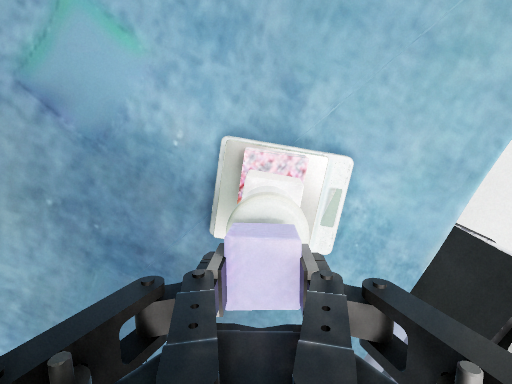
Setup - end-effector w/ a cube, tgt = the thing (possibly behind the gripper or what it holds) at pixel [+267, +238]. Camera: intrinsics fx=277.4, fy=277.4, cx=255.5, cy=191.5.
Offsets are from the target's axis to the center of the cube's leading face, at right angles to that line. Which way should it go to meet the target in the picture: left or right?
Right
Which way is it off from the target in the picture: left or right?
Left
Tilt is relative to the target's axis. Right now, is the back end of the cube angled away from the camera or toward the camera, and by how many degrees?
Toward the camera, 7.2 degrees
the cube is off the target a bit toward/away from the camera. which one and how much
away, 3.3 mm
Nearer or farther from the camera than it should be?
farther
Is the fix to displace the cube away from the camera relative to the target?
No
